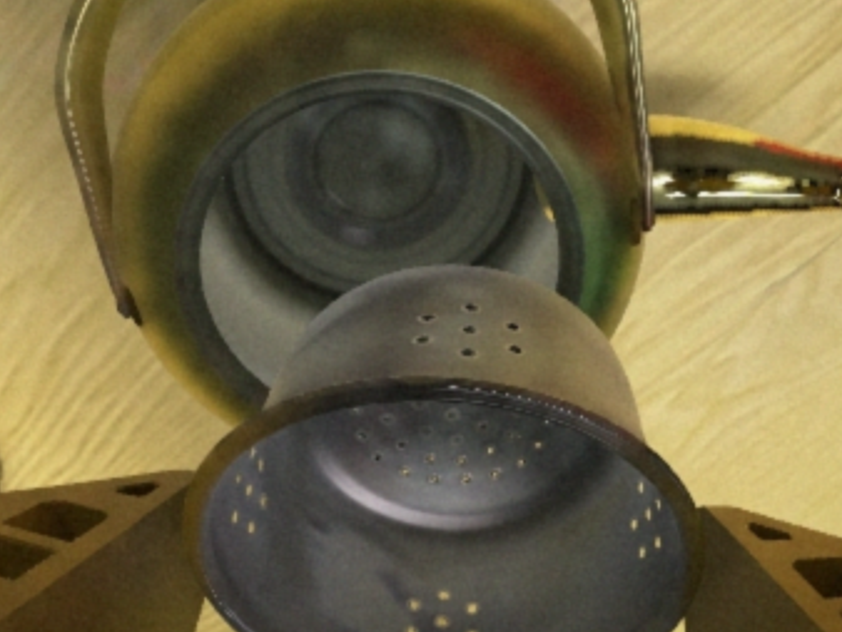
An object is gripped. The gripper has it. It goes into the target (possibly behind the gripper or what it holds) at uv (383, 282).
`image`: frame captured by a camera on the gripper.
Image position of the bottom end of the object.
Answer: (454, 413)

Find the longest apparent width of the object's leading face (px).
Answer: 317 px

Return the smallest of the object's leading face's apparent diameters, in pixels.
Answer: 252 px

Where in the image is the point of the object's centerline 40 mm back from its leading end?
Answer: (441, 583)

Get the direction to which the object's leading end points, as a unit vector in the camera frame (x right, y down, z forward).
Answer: [0.08, -0.49, 0.87]

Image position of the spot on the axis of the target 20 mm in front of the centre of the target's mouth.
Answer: (385, 336)

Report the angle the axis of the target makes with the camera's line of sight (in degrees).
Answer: 26 degrees

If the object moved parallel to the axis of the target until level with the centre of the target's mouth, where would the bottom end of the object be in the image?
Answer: (447, 371)

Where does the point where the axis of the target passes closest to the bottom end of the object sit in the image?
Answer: (384, 318)

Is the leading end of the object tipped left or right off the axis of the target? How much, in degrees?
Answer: Right, 9 degrees

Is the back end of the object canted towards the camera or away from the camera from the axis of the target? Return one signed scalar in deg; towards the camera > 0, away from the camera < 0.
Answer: 1

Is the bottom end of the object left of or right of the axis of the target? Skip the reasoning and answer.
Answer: Right

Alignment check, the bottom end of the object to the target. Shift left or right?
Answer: Left

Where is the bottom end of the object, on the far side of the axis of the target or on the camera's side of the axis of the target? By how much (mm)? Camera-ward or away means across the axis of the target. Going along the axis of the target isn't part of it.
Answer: Far side, 22.2 mm

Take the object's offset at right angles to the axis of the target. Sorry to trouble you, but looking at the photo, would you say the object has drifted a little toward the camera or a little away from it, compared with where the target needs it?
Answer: away
